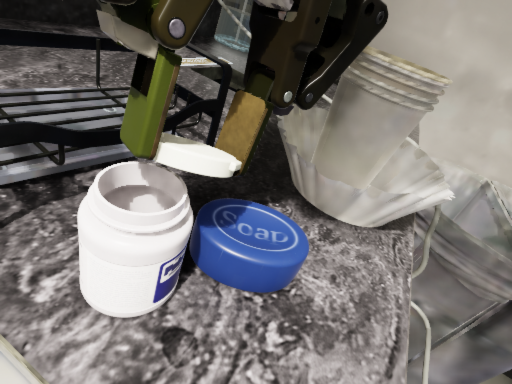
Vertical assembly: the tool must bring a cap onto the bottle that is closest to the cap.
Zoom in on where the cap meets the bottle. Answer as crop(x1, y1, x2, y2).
crop(60, 70, 290, 300)
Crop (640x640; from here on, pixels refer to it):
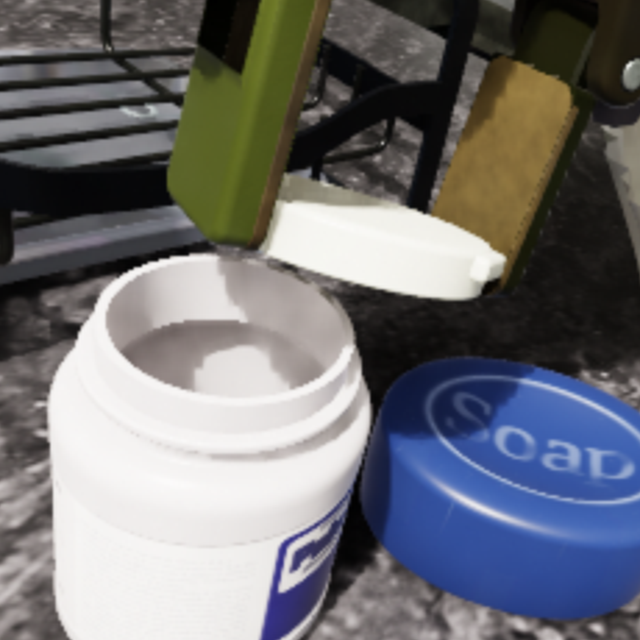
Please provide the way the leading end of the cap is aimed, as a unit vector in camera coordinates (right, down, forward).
[-0.31, 0.93, 0.20]
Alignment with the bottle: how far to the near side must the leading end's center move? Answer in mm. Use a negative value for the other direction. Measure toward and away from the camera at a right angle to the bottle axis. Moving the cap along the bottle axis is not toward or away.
7
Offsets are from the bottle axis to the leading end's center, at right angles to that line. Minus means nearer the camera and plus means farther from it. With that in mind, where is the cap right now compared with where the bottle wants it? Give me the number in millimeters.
+7 mm
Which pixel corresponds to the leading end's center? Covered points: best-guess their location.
(349, 253)
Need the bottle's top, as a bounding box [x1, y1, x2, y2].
[93, 254, 354, 405]
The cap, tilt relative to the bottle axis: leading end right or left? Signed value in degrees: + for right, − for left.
-5
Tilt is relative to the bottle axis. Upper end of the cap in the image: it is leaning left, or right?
right
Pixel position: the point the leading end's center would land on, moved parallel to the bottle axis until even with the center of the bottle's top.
(337, 310)
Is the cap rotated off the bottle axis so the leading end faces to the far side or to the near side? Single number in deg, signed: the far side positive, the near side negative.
-21
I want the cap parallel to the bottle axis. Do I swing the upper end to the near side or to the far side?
near side
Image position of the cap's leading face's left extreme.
(205, 214)
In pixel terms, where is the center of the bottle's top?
(232, 322)
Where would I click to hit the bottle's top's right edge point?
(356, 340)
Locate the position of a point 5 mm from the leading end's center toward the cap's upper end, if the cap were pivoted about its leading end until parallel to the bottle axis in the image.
(354, 226)
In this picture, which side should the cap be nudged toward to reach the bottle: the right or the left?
It should be nudged toward the left.
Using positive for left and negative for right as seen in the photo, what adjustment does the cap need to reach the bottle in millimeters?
+15 mm
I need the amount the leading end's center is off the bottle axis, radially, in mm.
17 mm
